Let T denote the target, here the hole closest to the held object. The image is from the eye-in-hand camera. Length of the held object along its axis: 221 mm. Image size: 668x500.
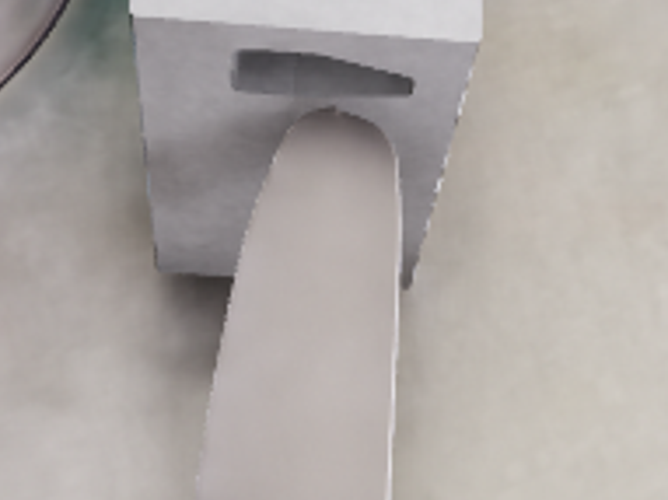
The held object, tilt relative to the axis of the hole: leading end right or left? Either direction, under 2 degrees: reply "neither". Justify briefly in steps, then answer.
Leading end at (338, 108)
30 mm back along its center line: (320, 356)
If it were straight, that would be at (324, 356)
The difference has a component of 3.7 px left
At about 9.91 px/mm, that's 3.7 / 9.91 = 0.4 mm
Its tail end leans asin(0.4 / 30) = 1° that way, so its leading end points right
So: neither
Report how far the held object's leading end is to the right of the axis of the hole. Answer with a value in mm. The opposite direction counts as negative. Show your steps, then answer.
Leading end at (338, 108), hole at (321, 77)
Gap along the axis ≈ 0.5 mm
Pushed straight in, it lands at (338, 104)
Its miss has a component of 18.0 px right
Scale that way ≈ 9.33 px/mm
Offset = 18.0 / 9.33 = 1.9 mm
So: 1.9
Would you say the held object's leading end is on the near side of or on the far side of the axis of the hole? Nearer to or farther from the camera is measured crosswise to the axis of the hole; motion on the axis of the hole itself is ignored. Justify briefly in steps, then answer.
Leading end at (338, 108), hole at (321, 77)
Gap along the axis ≈ 0.5 mm
Pushed straight in, it lands at (338, 104)
Its miss has a component of 26.7 px to the far side
Scale that way ≈ 6.1 px/mm
Offset = 26.7 / 6.1 = 4.4 mm
So: Far side
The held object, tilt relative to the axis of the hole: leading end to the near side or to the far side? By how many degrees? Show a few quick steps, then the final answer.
If it were straight, the held object would be seen about 53° from end-on
It's seen about 53° from end-on
Its tail end leans 53 - 53 = 0°
So: 0 degrees
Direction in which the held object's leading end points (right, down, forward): [0.07, -0.94, 0.32]
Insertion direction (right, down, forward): [0.06, -0.94, 0.33]
